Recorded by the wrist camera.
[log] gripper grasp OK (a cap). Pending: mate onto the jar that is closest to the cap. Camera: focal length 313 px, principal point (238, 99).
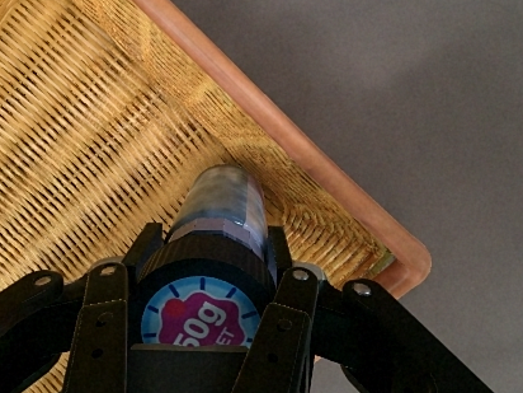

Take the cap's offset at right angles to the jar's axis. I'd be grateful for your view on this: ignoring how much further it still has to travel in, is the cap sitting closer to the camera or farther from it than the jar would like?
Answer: closer
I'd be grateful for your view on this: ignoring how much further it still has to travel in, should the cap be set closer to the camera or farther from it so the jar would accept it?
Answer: farther
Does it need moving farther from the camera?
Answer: Yes.
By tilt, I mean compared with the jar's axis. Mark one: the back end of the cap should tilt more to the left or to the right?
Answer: left
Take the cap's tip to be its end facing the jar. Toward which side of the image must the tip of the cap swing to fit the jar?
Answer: Right
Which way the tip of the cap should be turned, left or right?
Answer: It should be turned to the right.
